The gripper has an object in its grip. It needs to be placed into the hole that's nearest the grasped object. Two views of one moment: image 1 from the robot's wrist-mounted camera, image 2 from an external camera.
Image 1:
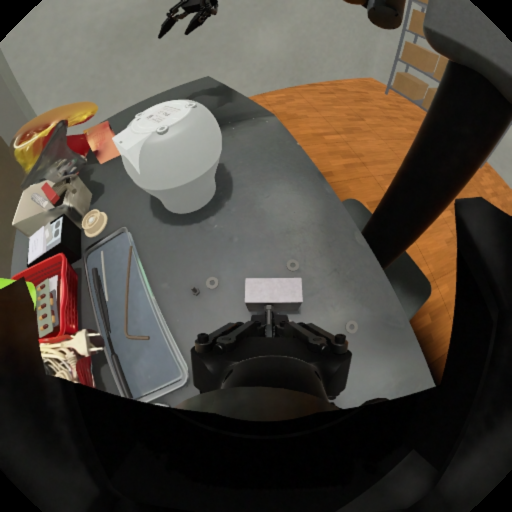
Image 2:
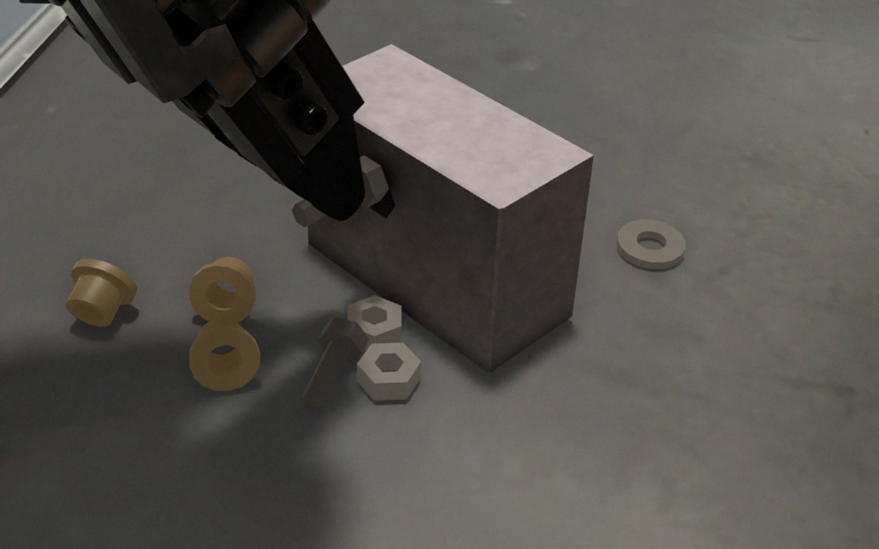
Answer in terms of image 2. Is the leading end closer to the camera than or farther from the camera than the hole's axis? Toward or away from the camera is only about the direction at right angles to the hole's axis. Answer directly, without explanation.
closer

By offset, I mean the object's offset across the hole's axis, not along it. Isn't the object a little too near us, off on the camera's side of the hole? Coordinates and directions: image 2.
Yes

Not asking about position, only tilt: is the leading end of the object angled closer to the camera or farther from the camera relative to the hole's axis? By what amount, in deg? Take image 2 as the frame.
0 deg
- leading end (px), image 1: [268, 306]
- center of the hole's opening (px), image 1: [268, 306]
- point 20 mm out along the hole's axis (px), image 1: [268, 324]
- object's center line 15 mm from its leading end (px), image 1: [268, 320]
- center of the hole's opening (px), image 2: [377, 194]
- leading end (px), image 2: [372, 177]
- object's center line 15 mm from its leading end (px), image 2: [315, 207]
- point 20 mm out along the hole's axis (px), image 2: [301, 234]
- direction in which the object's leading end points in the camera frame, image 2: [0.72, -0.43, 0.55]
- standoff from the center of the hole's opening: 1.2 mm
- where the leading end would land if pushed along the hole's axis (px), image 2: [377, 175]
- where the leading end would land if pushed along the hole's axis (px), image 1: [268, 305]

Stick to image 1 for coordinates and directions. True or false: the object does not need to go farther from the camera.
False

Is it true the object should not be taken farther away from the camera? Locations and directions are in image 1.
No
